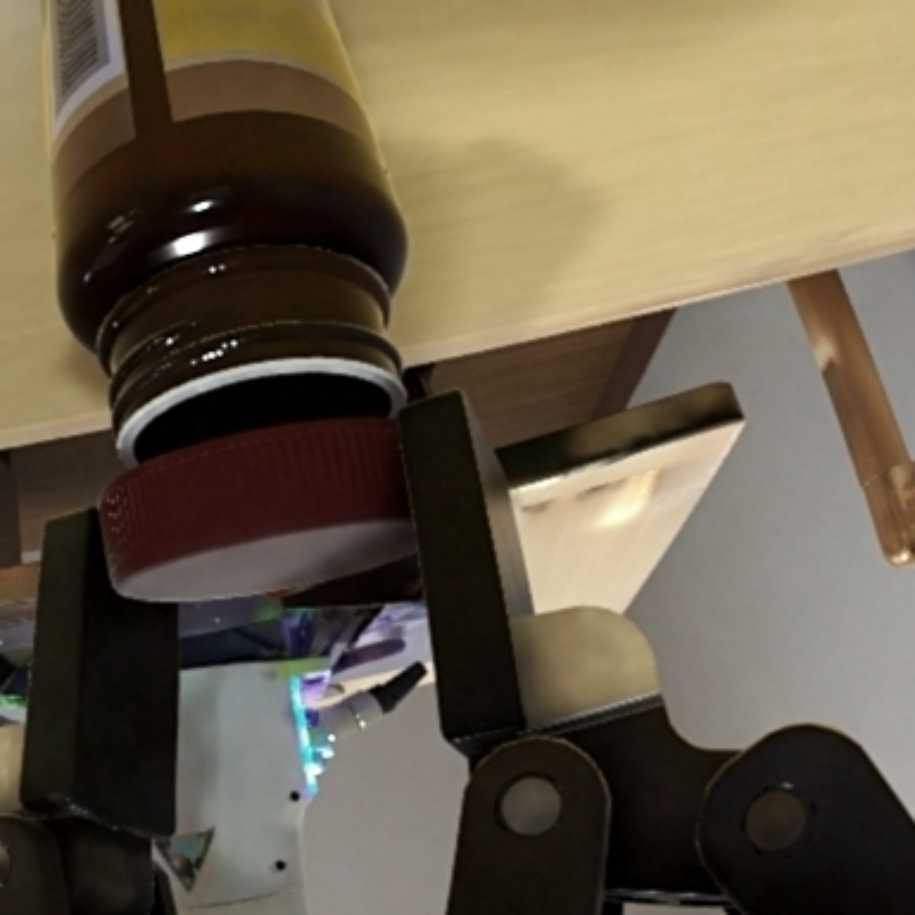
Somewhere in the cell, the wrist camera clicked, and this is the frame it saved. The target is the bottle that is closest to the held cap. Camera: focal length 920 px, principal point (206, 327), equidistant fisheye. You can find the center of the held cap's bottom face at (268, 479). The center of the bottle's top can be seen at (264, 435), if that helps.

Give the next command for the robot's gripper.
Swing the held cap's rear end 6° towards the camera, pivoting on its leading end. Move the held cap 2.3 mm towards the camera. Then push it straight on.

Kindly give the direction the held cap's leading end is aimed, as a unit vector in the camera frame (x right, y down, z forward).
[-0.16, -0.90, 0.42]

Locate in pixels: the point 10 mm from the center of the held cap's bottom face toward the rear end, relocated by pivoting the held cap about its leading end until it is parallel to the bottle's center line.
(283, 558)

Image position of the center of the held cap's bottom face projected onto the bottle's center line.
(271, 472)

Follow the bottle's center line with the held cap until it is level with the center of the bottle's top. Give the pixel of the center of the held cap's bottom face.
(262, 443)

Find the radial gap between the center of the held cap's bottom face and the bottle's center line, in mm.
2.3 mm
